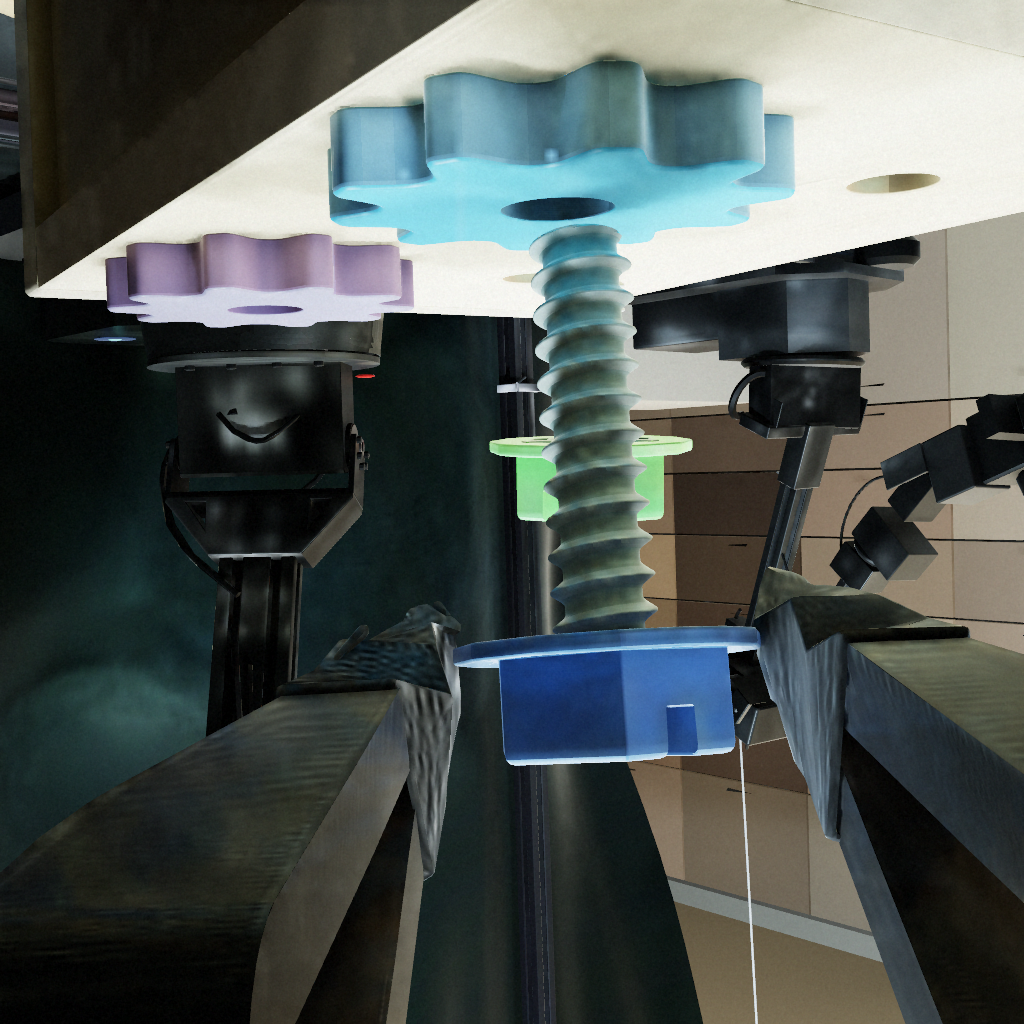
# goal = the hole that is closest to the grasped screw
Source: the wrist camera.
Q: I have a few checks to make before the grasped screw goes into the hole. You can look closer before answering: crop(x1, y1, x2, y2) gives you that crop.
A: crop(350, 160, 880, 690)
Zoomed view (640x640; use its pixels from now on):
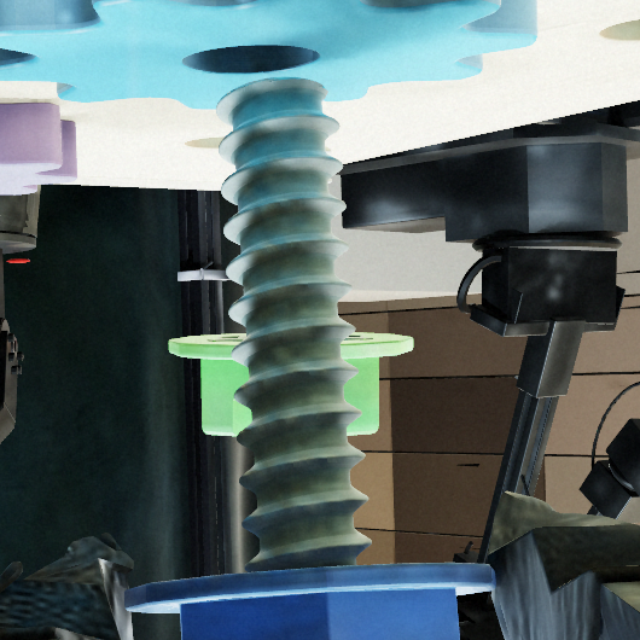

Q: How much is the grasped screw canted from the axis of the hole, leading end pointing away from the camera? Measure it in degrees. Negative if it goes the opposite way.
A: 11

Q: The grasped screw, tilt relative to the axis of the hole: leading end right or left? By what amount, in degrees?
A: 2° left

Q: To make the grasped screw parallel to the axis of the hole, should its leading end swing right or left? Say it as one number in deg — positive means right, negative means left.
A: 2
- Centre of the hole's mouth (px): (250, 60)
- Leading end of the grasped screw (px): (270, 93)
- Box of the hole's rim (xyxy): [182, 45, 319, 74]
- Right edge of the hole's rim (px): (319, 57)
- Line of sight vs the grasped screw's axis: 68°
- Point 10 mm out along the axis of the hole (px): (254, 164)
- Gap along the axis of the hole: 3 mm
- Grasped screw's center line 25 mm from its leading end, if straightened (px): (279, 352)
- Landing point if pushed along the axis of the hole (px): (269, 58)
